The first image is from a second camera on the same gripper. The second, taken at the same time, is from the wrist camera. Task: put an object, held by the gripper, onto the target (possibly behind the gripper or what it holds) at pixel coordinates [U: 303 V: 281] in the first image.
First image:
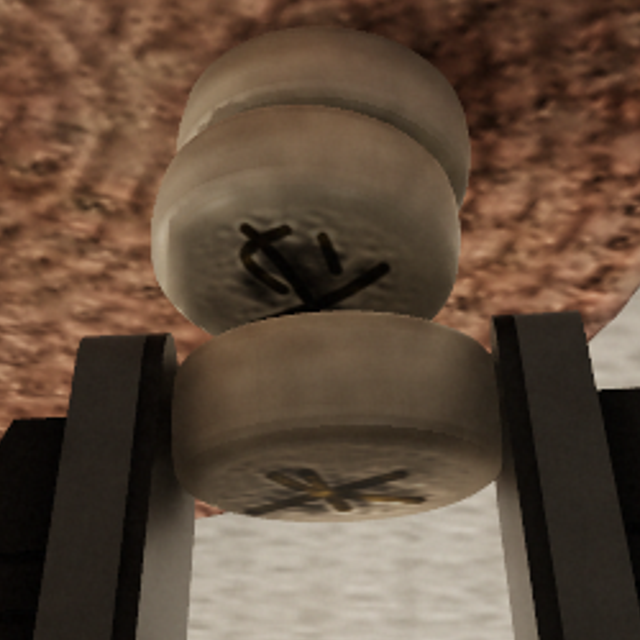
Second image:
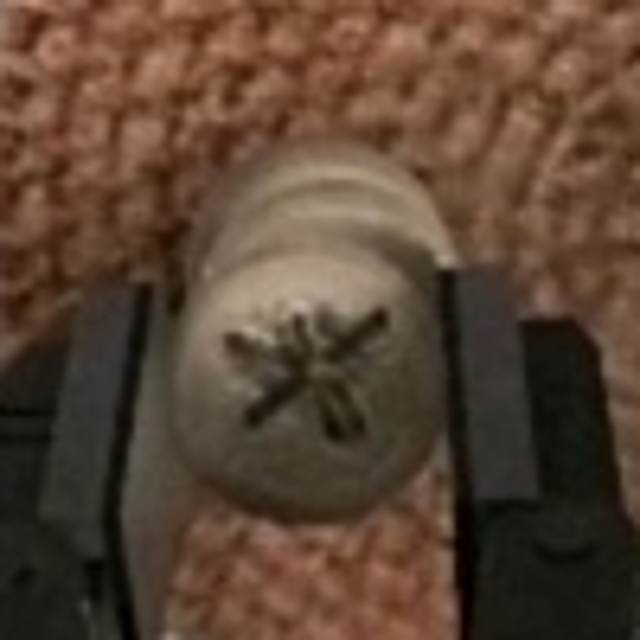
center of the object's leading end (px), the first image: (335, 363)
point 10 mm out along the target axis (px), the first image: (296, 393)
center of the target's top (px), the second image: (335, 335)
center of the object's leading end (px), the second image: (307, 369)
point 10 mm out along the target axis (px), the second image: (341, 388)
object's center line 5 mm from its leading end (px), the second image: (305, 385)
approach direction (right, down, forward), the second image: [-0.10, -0.50, 0.86]
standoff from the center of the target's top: 7 mm
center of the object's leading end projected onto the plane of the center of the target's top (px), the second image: (304, 332)
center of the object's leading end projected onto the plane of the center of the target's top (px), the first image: (338, 285)

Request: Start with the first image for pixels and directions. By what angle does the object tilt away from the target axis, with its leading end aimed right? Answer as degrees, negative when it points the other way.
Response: -5

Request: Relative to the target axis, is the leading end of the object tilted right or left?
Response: left

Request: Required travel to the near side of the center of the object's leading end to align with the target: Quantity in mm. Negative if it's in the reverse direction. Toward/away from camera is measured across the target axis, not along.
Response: 0

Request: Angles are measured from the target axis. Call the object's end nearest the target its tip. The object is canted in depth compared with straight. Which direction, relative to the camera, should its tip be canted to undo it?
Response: Away from the camera

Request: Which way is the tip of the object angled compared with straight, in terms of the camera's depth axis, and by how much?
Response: Toward the camera, 13°

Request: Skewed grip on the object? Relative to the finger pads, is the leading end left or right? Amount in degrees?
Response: 0 degrees

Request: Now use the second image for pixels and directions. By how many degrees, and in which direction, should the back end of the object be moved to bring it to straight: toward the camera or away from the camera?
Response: 13°, away from the camera

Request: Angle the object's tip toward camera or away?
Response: toward

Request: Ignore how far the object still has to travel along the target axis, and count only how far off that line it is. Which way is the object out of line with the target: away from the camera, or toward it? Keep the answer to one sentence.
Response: It is out of line toward the camera.
